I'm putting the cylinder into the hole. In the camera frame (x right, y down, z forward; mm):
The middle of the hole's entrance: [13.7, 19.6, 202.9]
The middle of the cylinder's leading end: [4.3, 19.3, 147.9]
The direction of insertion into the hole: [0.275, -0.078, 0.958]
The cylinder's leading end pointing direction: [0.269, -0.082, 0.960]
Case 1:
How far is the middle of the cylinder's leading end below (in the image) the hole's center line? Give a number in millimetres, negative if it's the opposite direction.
-4.8

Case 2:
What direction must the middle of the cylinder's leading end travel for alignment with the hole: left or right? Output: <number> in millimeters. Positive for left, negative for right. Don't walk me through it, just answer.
6.0

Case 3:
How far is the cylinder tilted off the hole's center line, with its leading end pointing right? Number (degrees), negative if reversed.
-0.4
